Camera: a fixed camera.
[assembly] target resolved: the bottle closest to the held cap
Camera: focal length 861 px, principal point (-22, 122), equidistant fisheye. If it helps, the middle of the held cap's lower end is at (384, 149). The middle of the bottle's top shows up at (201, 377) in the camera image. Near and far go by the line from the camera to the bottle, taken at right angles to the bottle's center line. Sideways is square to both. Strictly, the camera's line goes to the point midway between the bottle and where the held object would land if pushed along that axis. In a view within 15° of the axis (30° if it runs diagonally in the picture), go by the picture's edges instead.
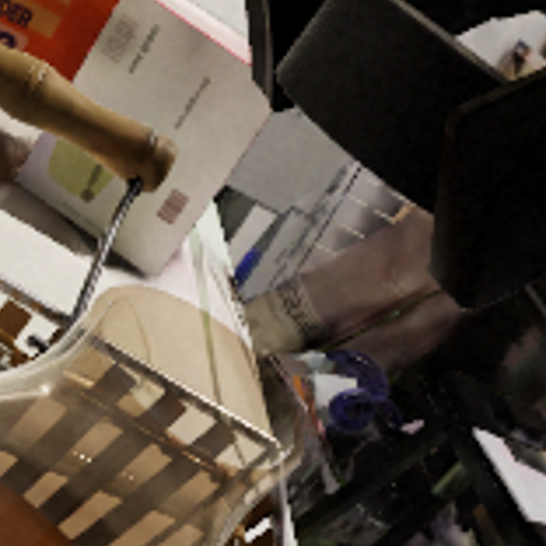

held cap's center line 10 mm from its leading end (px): (437, 75)
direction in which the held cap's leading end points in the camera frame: [-0.45, 0.79, 0.40]
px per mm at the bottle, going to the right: 10.0
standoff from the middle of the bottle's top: 25.1 mm
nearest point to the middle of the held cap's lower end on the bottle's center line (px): (365, 181)
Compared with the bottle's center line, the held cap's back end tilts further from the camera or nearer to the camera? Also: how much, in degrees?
nearer, 1°
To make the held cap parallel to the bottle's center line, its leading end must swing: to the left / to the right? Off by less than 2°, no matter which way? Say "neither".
neither
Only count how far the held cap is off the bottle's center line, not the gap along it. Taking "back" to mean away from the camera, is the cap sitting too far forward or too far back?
too far back
